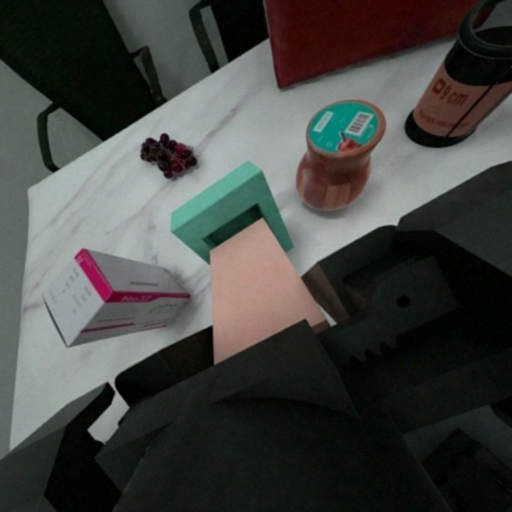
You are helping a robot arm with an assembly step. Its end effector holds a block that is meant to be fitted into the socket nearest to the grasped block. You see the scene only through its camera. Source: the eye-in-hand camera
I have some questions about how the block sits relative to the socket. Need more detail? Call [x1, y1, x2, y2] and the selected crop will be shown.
[130, 150, 340, 360]
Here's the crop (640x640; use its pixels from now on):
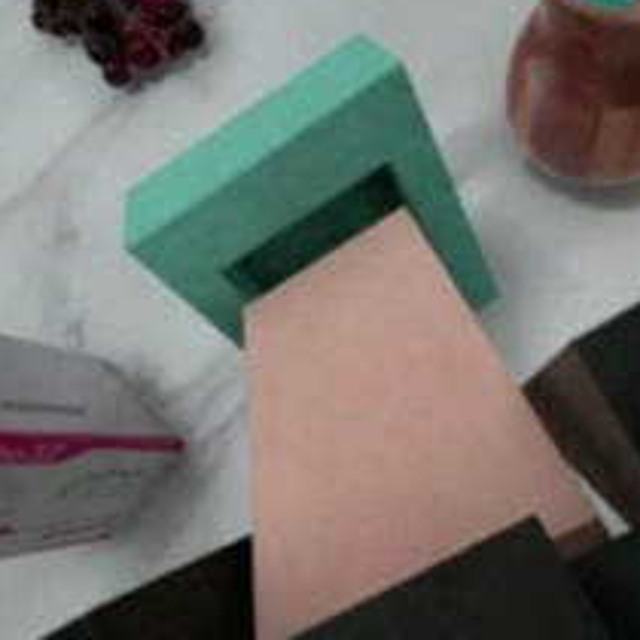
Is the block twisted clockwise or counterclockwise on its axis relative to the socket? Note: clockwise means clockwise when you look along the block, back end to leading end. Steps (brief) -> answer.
Across its leading end, its midline runs from [296, 359] to [444, 268]
Matched to the socket, that would run from [294, 357] to [445, 271]
So it's rolled about 2° counterclockwise
=> Counterclockwise
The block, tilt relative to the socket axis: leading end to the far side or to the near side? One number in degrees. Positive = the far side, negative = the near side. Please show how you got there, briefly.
Leading end at [368, 315]
50 mm back along its center line: [409, 427]
If it were straight, that would be at [427, 428]
The difference has a component of 8.2 px to the near side
At about 2.03 px/mm, that's 8.2 / 2.03 = 4.0 mm
Its back end leans asin(4.0 / 50) = 5° that way, so its leading end points to the far side
=> 5
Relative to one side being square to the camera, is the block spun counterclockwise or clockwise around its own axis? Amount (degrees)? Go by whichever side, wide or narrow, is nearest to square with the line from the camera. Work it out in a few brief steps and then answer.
Across its leading end, its midline runs from [296, 359] to [444, 268]
Square to the camera, that would run from [285, 345] to [450, 285]
So it's rolled about 15° counterclockwise
=> 15° counterclockwise
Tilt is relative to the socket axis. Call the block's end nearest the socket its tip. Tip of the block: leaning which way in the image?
Right
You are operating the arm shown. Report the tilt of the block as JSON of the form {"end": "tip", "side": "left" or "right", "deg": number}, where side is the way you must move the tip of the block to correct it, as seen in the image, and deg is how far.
{"end": "tip", "side": "left", "deg": 5}
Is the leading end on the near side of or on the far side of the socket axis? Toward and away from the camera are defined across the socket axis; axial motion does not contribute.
Far side
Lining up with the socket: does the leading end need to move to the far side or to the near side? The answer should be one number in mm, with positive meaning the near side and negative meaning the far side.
11.7
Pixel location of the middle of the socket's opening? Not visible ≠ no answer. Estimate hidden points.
[350, 279]
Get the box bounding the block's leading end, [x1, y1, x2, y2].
[241, 202, 475, 401]
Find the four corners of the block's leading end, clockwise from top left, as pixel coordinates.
[241, 307], [404, 202], [475, 322], [340, 401]
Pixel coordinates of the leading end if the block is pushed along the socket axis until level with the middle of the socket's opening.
[361, 302]
